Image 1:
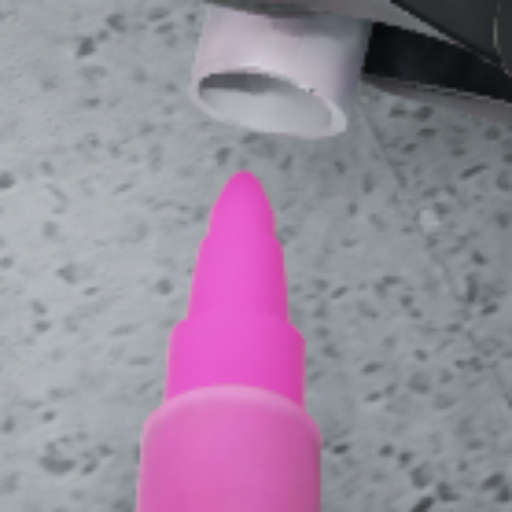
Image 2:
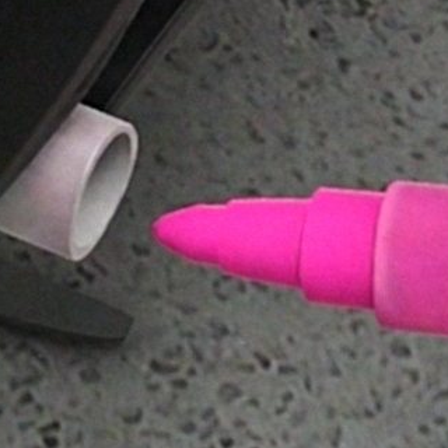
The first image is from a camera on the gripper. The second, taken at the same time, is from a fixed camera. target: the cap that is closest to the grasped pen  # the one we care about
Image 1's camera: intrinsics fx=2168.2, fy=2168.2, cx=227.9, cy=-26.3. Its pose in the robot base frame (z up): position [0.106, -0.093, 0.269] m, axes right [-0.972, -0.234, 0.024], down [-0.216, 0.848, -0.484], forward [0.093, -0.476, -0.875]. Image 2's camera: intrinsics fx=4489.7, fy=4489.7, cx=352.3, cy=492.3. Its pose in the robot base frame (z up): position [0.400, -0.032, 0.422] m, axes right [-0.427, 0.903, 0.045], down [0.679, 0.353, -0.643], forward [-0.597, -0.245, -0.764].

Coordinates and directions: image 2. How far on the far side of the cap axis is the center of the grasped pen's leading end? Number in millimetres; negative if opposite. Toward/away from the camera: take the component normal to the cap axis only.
1.5

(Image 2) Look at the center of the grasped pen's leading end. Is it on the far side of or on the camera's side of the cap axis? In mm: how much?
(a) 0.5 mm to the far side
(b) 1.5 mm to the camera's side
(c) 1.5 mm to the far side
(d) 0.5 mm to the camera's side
c

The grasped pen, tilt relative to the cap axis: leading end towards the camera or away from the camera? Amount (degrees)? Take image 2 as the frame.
Away, 2°

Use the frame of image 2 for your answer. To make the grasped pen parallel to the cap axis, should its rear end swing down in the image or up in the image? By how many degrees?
Down, 16°

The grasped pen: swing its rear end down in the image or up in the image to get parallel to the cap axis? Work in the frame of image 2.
Down
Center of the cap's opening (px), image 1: [264, 103]
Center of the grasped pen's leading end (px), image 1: [244, 173]
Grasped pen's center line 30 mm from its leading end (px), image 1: [230, 483]
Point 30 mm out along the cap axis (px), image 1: [183, 422]
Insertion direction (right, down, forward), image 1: [0.24, -0.87, 0.44]
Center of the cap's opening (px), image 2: [103, 189]
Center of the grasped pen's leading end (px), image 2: [154, 229]
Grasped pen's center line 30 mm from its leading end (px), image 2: [439, 258]
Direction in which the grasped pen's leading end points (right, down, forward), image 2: [-0.96, -0.11, 0.25]
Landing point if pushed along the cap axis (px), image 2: [100, 207]
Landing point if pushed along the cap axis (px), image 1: [259, 112]
